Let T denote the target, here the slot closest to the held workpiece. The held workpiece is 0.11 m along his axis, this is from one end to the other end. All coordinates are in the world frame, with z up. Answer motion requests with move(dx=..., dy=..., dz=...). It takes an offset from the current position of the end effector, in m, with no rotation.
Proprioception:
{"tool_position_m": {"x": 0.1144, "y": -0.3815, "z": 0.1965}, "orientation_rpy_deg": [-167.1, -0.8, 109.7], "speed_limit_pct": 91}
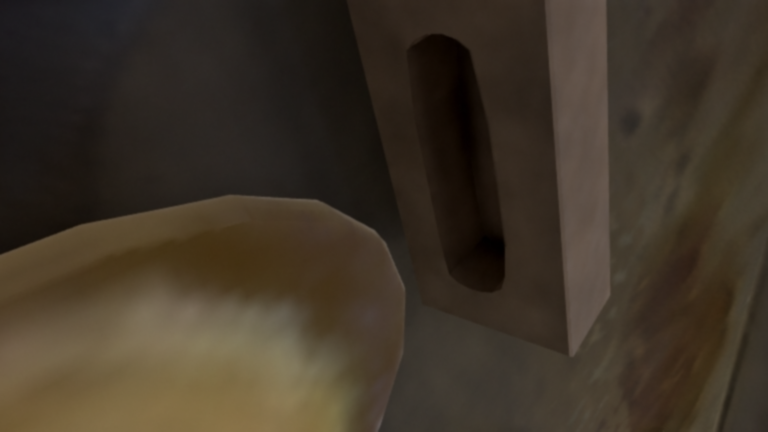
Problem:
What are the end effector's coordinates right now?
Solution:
{"x": 0.1144, "y": -0.3815, "z": 0.1965}
